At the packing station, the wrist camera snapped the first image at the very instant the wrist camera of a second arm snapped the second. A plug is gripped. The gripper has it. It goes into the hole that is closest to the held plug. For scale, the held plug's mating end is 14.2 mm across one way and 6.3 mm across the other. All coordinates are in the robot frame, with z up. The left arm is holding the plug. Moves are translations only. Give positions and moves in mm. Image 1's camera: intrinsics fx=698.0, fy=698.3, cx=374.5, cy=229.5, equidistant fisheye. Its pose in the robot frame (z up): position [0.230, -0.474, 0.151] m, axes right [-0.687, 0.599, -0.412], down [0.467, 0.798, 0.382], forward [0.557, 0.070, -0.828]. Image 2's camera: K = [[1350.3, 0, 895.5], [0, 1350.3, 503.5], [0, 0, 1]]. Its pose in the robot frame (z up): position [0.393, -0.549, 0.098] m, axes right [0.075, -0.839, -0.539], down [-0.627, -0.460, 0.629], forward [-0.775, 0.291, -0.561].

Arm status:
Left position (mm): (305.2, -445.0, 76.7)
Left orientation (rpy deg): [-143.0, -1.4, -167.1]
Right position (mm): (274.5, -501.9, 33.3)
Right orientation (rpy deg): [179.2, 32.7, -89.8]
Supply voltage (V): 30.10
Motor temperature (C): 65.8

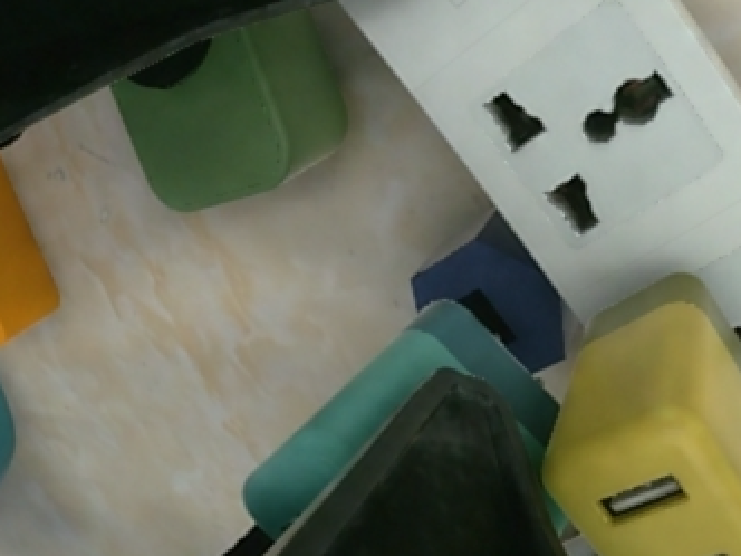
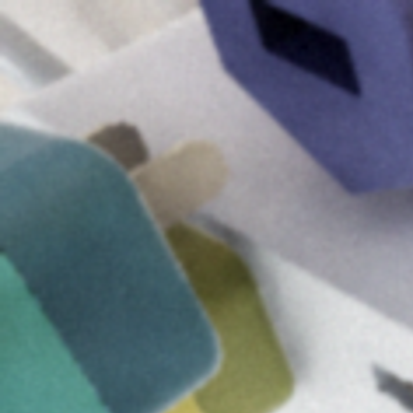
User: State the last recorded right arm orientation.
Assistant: [179.2, 32.7, -89.8]
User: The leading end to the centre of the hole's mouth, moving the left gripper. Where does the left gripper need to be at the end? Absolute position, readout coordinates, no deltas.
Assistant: (313.0, -451.2, 62.9)
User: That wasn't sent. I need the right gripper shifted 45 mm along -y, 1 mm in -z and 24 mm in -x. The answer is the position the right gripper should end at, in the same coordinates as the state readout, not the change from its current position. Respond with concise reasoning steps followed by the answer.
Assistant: Now at (274.5, -501.9, 33.3)
Move by (-24.0, -45.0, -1.0)
x: 274.5 - 24.0 = 250.5
y: -501.9 - 45.0 = -546.9
z: 33.3 - 1.0 = 32.3
So: (250.5, -546.9, 32.3)
